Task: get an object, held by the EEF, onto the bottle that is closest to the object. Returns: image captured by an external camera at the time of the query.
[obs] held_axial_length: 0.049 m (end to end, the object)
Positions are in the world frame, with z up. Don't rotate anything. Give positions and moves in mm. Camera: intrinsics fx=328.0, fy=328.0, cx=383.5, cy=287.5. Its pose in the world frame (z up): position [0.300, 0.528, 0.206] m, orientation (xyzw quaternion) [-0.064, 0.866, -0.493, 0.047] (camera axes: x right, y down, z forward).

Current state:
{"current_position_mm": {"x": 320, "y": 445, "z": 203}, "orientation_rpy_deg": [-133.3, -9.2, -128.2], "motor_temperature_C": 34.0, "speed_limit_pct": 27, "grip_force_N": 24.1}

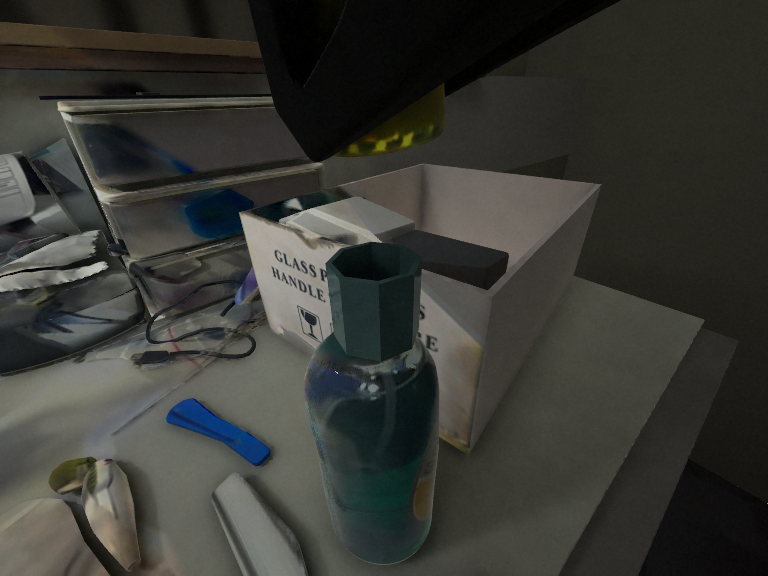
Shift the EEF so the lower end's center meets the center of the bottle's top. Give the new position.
{"x": 321, "y": 452, "z": 177}
